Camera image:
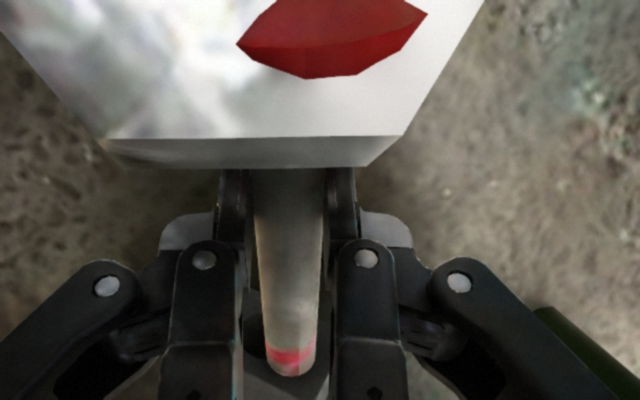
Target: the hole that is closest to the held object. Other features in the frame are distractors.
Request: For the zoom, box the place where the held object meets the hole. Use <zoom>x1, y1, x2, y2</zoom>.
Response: <zoom>180, 150, 430, 400</zoom>
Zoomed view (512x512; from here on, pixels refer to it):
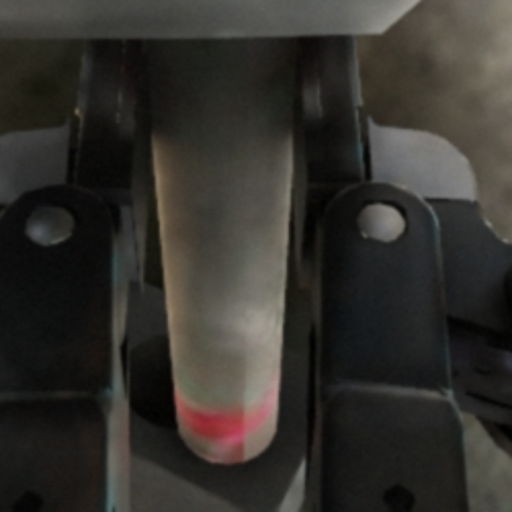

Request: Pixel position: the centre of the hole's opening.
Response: (175, 379)

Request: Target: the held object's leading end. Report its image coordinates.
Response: (227, 419)

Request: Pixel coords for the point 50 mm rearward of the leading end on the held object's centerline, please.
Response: (221, 252)

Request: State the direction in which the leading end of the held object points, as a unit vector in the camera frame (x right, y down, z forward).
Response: [-0.02, 0.74, 0.68]

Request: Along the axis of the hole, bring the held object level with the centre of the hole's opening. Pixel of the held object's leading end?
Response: (226, 422)

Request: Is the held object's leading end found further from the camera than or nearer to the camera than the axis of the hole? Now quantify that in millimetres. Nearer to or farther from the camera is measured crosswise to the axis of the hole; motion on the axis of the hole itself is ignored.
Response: nearer, 8.1 mm

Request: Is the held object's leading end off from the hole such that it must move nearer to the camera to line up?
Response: no

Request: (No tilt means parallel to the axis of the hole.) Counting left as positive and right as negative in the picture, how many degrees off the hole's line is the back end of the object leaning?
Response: 6°

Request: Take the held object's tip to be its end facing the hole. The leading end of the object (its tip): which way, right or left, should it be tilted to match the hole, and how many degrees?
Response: Left, 6°

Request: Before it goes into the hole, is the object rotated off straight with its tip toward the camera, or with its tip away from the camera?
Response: It's rotated with its tip away from the camera.

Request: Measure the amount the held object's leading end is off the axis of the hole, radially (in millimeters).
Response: 13.6 mm
